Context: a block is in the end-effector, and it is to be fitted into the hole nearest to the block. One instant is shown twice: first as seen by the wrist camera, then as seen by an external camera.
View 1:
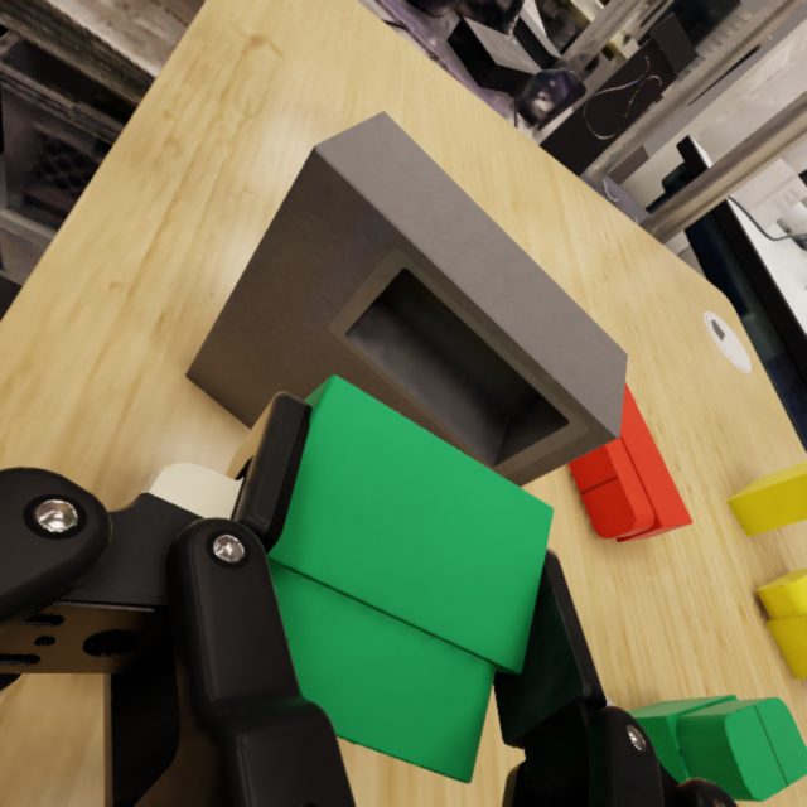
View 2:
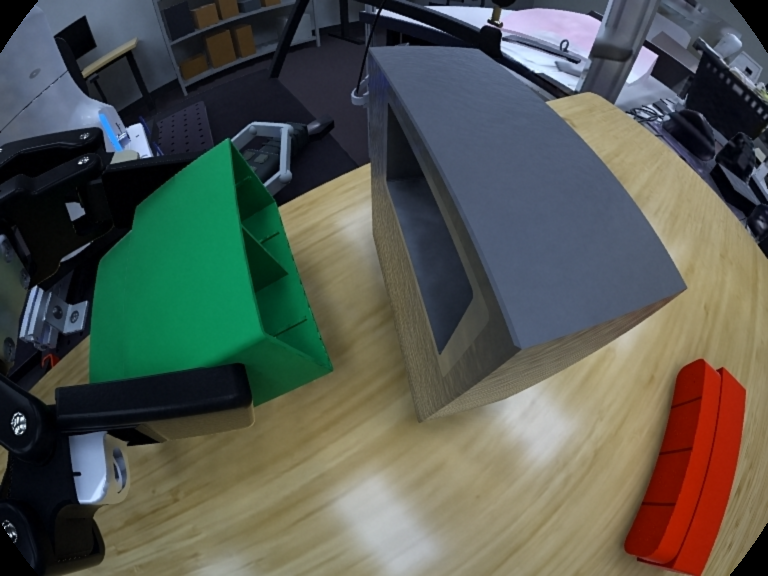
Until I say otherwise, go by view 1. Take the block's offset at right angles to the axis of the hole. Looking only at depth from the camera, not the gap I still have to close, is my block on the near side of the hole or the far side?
It's on the near side.

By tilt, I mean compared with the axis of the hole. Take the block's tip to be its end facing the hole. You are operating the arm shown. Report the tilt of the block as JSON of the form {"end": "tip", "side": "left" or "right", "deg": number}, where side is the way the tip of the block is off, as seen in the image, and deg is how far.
{"end": "tip", "side": "left", "deg": 7}

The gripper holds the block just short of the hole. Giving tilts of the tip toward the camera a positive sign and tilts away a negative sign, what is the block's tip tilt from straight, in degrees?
+17°

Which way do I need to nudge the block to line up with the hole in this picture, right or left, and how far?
Left, 1.9 mm
